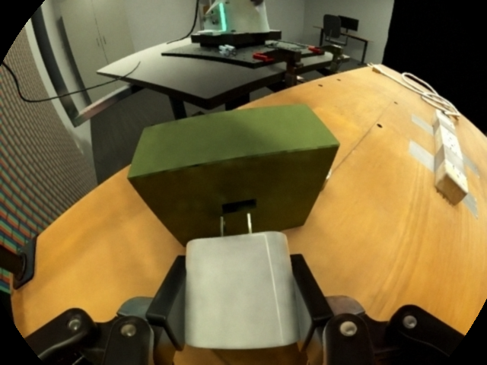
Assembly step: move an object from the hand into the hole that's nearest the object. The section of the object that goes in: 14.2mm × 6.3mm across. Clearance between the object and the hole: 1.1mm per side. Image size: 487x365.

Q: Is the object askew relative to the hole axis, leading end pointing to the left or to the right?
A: Right
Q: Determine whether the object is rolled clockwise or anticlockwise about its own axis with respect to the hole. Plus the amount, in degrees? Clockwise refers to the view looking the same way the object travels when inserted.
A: 6° anticlockwise
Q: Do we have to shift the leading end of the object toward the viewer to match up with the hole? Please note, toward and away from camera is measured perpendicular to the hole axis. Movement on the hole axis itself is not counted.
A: Yes
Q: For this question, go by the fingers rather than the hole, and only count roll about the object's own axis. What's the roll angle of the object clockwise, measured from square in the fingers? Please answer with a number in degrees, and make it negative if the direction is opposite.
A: -8
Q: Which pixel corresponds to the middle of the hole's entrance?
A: (239, 206)
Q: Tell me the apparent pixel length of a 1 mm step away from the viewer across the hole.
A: 1.1
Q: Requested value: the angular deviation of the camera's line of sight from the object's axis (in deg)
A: 61
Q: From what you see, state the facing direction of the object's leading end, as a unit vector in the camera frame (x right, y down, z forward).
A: [-0.06, -0.78, 0.62]
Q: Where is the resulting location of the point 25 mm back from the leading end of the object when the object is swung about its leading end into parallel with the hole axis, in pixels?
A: (245, 265)
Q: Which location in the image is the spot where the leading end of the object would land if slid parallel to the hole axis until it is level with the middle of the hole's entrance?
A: (235, 212)
